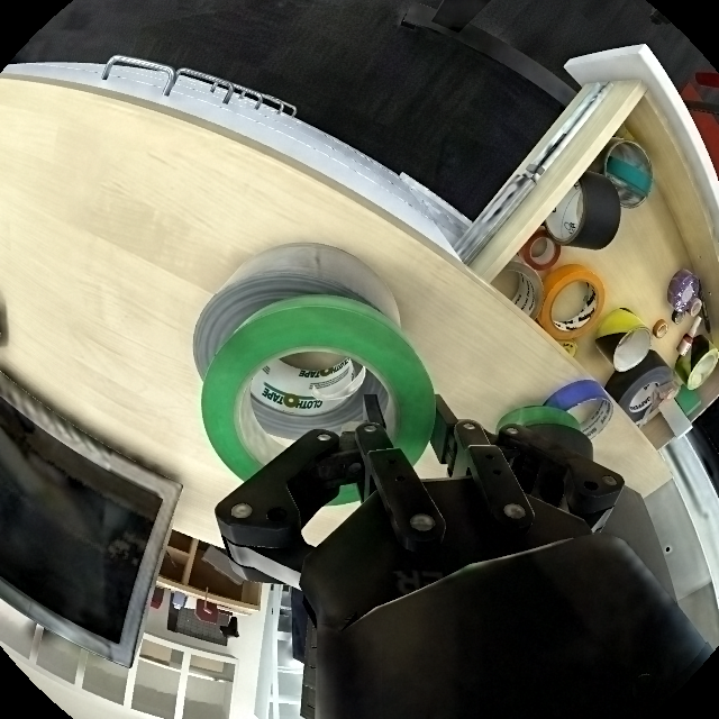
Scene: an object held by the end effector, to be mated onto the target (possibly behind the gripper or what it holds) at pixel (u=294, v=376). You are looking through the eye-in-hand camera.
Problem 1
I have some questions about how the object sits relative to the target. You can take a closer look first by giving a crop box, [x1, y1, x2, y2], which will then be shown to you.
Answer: [130, 100, 570, 540]
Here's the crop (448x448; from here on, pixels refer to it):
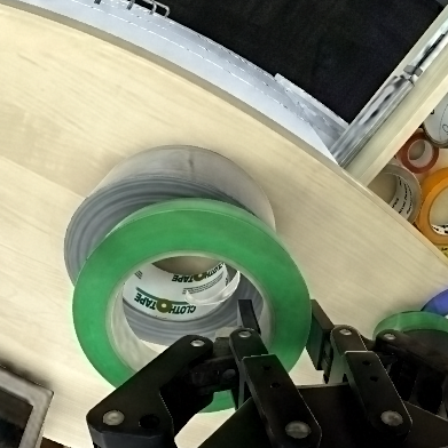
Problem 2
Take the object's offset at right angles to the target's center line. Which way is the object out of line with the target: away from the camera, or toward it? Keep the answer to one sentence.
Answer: It is out of line toward the camera.
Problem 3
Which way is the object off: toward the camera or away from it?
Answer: Toward the camera, 10.9 mm.
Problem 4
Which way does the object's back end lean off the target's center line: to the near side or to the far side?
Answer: near side
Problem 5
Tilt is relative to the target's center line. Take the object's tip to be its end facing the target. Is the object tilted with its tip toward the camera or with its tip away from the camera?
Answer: It's tilted 18° with its tip away from the camera.
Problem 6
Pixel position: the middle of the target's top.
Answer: [167, 280]
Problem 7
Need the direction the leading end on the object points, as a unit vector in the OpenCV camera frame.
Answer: [-0.04, -0.37, 0.93]
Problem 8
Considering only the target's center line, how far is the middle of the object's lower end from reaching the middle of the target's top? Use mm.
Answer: 26.1 mm
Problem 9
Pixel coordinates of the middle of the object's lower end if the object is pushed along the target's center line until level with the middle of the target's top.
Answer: [196, 274]
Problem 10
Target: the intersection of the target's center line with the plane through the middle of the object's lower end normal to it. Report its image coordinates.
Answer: [158, 312]
